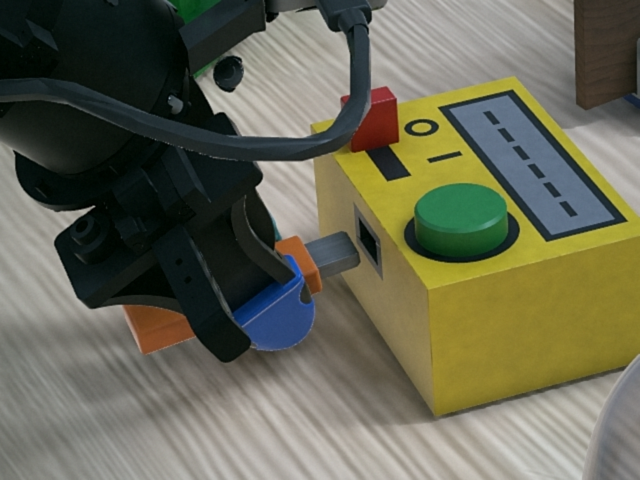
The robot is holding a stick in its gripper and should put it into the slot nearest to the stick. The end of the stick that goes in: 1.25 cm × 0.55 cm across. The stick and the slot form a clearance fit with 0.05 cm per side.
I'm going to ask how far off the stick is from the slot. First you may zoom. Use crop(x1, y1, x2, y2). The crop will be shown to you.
crop(280, 190, 390, 300)
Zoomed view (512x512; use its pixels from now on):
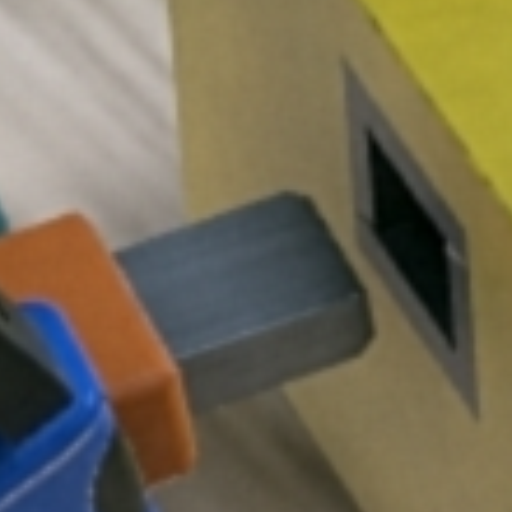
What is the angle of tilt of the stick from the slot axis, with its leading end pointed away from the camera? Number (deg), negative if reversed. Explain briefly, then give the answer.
If it were straight, the stick would be seen about 76° from end-on
It's seen about 80° from end-on
Its back end leans 80 - 76 = 4° away from the camera, so its leading end points toward the camera
Answer: -4
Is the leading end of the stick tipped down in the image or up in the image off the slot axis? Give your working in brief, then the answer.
Leading end at [344, 265]
10 mm back along its center line: [201, 316]
If it were straight, that would be at [199, 301]
The difference has a component of 15.0 px down in the image
At about 15.36 px/mm, that's 15.0 / 15.36 = 1.0 mm
Its back end leans asin(1.0 / 10) = 6° that way, so its leading end points up in the image
Answer: Up
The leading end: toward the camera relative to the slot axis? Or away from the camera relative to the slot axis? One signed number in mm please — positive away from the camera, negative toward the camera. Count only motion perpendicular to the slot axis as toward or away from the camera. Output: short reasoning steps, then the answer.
Leading end at [344, 265], slot at [410, 238]
Gap along the axis ≈ 3.6 mm
Pushed straight in, it lands at [395, 253]
Its miss has a component of 18.0 px away from the camera
Scale that way ≈ 3.89 px/mm
Offset = 18.0 / 3.89 = 4.6 mm
Answer: 4.6
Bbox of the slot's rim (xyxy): [368, 133, 453, 343]
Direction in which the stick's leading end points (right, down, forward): [0.93, -0.33, 0.16]
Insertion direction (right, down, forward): [0.94, -0.23, 0.24]
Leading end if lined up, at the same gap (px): [359, 251]
